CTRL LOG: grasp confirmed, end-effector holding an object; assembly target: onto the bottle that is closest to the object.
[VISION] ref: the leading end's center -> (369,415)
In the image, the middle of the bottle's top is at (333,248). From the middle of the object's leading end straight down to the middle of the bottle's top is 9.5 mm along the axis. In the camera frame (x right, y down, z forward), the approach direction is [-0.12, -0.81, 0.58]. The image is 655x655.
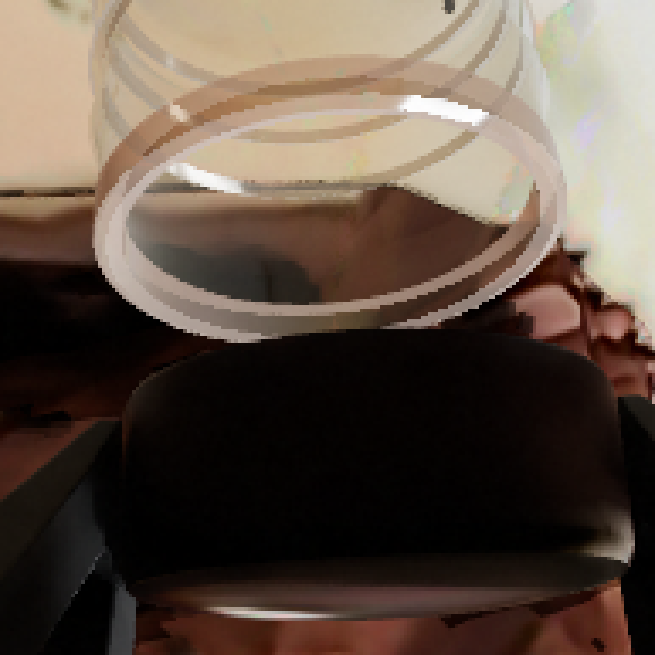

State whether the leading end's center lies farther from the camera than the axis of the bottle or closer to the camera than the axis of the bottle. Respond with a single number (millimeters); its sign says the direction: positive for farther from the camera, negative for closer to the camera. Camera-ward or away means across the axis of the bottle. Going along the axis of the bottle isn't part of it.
21.2
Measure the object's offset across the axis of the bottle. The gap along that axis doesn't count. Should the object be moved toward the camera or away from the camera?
toward the camera
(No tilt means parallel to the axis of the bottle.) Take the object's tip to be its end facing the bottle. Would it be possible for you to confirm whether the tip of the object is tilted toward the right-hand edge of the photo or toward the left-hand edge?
It is tilted toward the right-hand edge.
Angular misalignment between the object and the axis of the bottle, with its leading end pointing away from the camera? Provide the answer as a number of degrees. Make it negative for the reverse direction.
-4
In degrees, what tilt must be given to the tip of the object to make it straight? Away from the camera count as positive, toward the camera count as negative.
+4°
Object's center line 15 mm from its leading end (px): (376,548)
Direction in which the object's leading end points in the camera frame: [-0.05, -0.85, 0.52]
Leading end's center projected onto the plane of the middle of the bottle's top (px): (360,338)
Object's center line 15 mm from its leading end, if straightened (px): (386,545)
